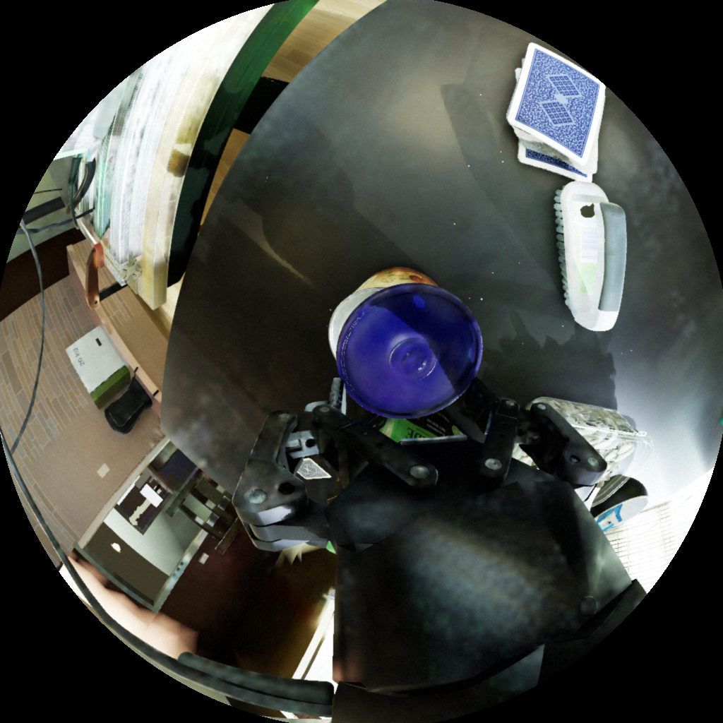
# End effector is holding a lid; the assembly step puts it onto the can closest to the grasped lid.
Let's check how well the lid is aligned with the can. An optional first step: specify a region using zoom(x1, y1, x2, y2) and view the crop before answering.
zoom(310, 210, 590, 490)
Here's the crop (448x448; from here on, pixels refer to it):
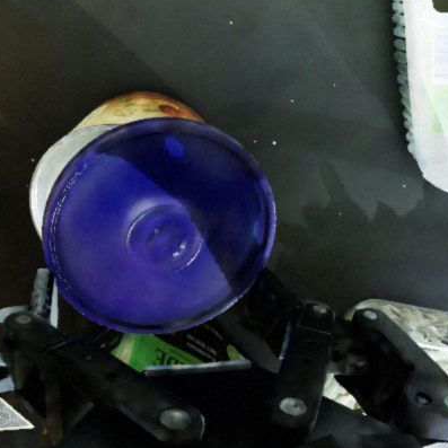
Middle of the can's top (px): (119, 220)
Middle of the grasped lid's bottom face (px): (161, 234)
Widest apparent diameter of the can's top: 196 px
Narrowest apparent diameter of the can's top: 163 px
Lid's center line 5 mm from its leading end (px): (164, 240)
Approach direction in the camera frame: [0.32, -0.55, 0.77]
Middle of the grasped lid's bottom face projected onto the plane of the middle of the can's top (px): (169, 209)
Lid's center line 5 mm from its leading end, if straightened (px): (159, 241)

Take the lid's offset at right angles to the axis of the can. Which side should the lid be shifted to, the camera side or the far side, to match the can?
The far side, 14.4 mm.

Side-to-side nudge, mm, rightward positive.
-18.2 mm

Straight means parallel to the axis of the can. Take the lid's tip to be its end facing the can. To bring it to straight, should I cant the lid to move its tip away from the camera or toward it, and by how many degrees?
Tip toward the camera, 12°

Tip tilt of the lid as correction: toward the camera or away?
As correction, the tip should be tilted 12° toward the camera.

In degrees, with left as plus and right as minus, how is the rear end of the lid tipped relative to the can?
-17°
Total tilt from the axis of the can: 20°
